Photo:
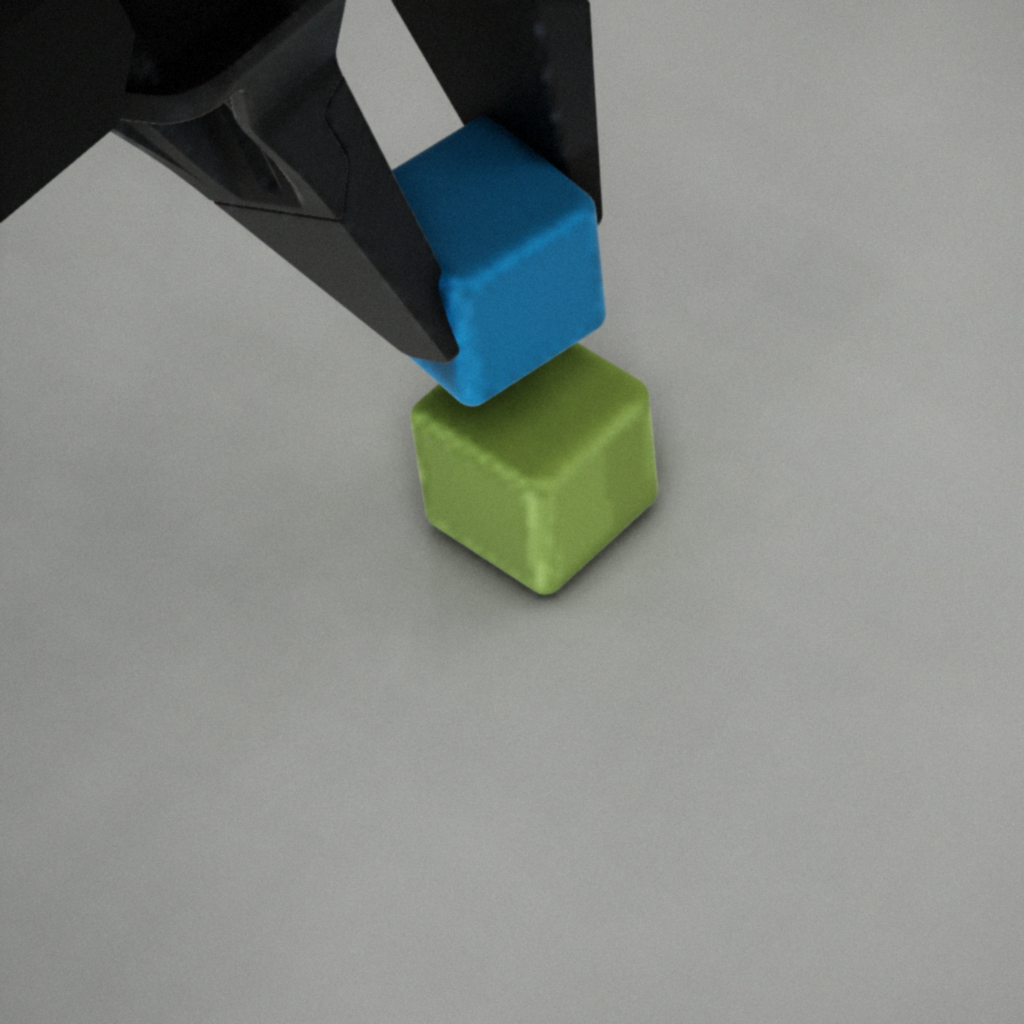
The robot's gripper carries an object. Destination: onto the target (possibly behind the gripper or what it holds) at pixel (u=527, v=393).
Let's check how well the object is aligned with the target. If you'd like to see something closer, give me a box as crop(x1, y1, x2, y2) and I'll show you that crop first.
crop(230, 20, 730, 520)
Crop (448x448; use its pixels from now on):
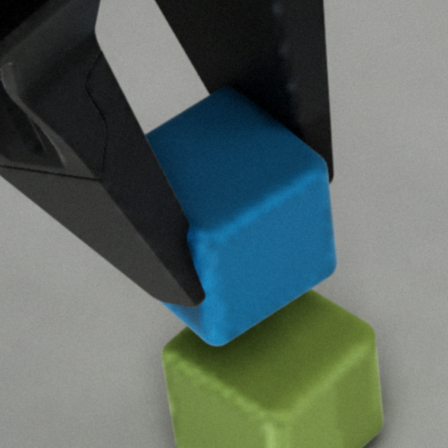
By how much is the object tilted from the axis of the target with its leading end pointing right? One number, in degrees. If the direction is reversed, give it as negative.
0
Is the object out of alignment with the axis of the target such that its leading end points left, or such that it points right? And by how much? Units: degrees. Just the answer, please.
0°
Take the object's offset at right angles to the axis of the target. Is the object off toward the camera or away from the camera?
away from the camera
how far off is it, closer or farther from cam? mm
farther, 5 mm
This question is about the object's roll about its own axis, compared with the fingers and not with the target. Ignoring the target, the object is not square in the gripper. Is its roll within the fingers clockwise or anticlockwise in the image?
Clockwise
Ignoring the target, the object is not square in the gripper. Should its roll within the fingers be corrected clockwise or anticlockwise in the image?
Anticlockwise
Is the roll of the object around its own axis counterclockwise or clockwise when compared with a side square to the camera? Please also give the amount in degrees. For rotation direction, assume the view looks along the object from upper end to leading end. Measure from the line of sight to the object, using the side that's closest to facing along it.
33° counterclockwise
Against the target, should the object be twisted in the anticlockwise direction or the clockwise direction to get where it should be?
anticlockwise
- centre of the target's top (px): (266, 335)
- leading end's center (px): (230, 273)
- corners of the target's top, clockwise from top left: (157, 346), (262, 255), (376, 323), (271, 418)
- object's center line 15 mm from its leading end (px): (221, 208)
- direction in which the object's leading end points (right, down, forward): [0.09, 0.65, 0.75]
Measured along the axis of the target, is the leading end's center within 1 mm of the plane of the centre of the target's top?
no
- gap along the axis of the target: 11 mm
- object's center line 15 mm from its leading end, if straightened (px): (221, 208)
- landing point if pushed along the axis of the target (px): (236, 317)
